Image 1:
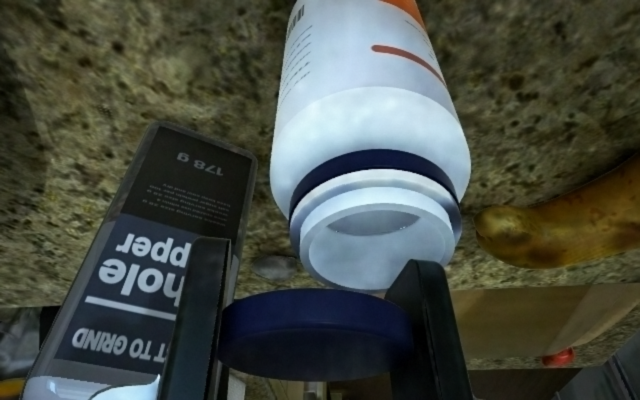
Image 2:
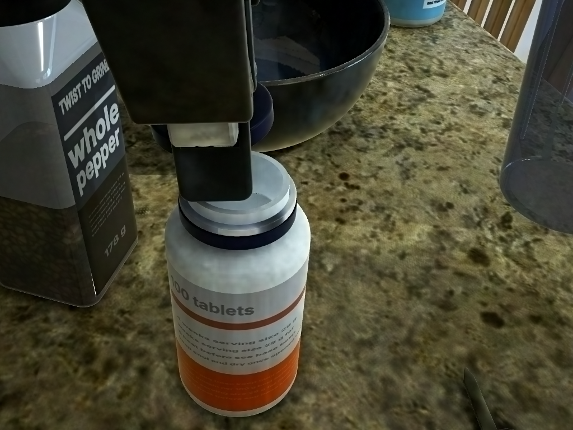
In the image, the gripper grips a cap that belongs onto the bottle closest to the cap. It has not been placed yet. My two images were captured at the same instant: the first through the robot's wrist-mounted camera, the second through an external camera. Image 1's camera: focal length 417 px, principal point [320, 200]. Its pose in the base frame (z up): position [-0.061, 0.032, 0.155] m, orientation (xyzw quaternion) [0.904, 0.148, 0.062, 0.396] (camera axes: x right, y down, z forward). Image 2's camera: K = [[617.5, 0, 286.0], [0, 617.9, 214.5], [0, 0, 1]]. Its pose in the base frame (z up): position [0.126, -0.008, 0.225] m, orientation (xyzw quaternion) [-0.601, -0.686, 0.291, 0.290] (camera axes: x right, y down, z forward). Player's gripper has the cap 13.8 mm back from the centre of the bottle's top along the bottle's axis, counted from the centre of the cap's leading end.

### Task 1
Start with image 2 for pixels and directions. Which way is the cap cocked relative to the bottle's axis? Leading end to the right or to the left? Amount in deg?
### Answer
7 deg right
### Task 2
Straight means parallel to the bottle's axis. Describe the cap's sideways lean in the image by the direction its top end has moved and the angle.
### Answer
Left, 7°
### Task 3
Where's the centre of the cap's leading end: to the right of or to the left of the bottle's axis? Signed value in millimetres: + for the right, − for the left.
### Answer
-7.4
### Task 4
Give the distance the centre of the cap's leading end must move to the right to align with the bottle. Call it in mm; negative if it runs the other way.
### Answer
7.4
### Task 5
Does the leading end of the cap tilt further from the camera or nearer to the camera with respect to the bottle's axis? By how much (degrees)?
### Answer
1 deg further
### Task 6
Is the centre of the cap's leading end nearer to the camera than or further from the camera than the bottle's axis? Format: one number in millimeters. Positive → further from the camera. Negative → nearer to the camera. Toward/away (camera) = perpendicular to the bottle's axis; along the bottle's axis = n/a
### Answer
12.4
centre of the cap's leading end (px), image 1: [314, 326]
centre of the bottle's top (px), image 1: [376, 254]
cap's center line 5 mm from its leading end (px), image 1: [313, 351]
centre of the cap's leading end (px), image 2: [213, 121]
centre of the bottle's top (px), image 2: [237, 180]
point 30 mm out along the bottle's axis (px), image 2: [237, 97]
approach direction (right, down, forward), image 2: [-0.05, 0.75, 0.66]
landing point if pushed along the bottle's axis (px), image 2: [214, 157]
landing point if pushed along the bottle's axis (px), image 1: [315, 269]
